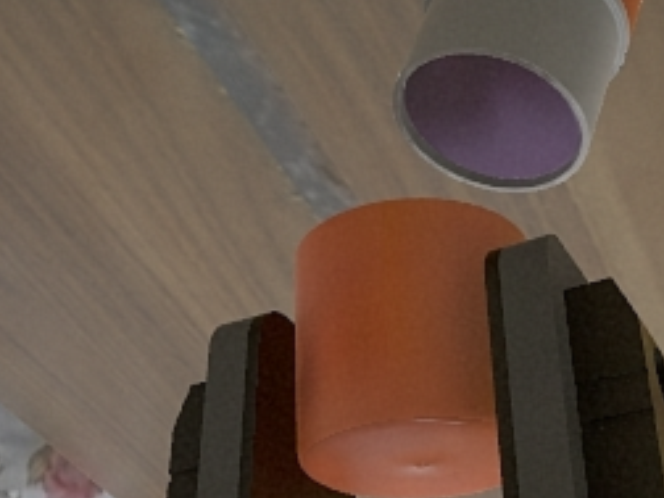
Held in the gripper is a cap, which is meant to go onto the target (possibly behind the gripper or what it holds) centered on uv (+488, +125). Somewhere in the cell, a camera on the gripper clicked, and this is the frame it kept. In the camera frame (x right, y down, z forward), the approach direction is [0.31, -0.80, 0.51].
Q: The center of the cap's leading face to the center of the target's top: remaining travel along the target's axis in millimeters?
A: 19.8 mm
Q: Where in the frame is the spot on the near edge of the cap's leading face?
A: (435, 197)
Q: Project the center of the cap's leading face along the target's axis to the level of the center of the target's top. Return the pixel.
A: (459, 135)
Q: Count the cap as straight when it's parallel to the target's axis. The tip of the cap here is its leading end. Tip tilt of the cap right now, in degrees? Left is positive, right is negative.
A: +20.6°
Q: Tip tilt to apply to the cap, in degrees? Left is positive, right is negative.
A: -20.6°
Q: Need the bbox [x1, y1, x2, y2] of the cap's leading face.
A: [294, 197, 529, 313]
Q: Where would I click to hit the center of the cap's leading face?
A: (411, 260)
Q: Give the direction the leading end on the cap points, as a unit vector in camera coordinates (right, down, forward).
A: [-0.03, -0.89, 0.46]
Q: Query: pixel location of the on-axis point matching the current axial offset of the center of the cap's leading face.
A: (441, 252)
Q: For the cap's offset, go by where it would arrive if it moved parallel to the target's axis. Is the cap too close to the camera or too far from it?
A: Too far
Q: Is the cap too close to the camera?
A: No.
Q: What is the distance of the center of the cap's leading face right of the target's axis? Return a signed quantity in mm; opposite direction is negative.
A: -2.9
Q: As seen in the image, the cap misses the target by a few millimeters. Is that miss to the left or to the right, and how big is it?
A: To the left, 2.9 mm
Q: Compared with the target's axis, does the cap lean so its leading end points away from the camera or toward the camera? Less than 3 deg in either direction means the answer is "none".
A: none
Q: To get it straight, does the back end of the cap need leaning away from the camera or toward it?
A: Toward the camera
